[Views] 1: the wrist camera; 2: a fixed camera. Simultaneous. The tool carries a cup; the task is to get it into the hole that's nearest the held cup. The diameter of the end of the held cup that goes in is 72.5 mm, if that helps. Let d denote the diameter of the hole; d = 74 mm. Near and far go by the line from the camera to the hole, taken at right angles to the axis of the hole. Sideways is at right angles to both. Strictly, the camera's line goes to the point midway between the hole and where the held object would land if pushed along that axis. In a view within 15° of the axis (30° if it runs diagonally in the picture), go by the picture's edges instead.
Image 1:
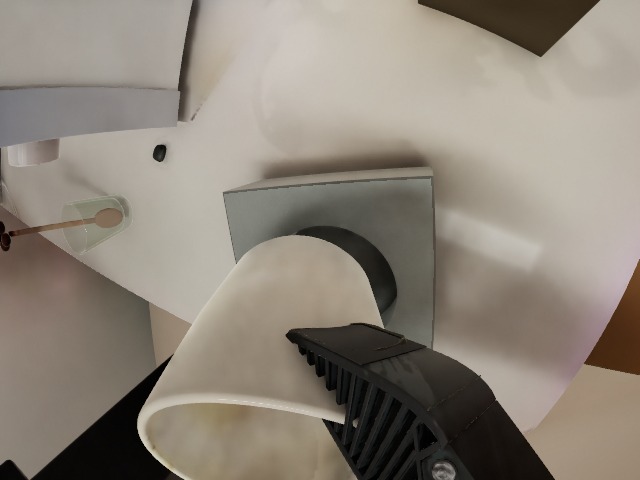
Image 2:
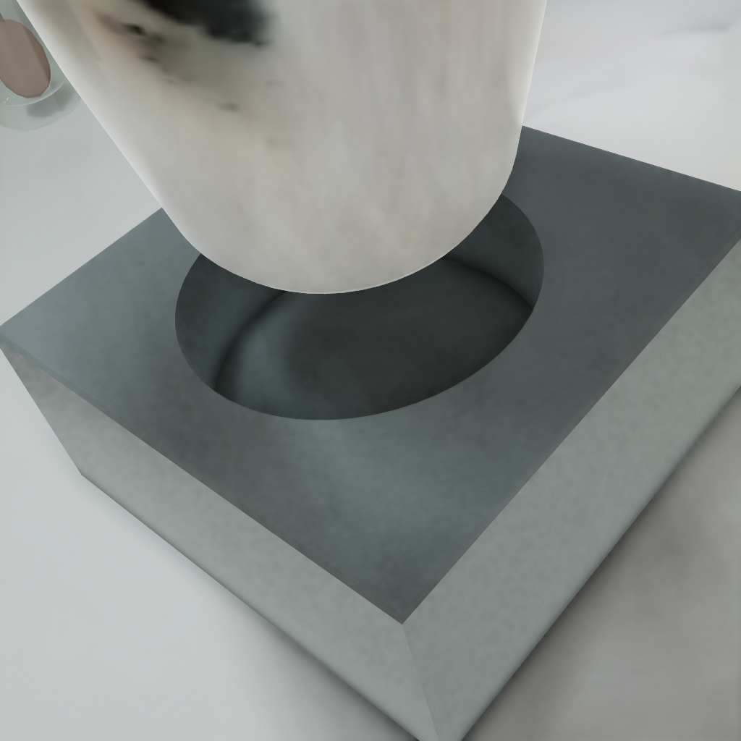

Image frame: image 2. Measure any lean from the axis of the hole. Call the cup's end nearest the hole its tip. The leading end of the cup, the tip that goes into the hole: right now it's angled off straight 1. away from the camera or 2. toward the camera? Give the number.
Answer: 1

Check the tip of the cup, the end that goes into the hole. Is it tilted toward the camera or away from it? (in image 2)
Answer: Away from it

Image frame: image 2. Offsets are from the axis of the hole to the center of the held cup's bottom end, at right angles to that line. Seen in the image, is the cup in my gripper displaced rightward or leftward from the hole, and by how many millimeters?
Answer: Rightward, 2.7 mm

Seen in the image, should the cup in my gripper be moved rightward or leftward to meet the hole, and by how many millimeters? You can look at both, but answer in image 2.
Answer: Leftward, 2.7 mm

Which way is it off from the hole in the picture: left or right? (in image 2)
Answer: Right

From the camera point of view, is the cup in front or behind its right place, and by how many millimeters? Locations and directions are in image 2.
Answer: Behind, 10.9 mm

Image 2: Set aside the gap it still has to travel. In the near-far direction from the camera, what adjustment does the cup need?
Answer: Move it nearer the camera.
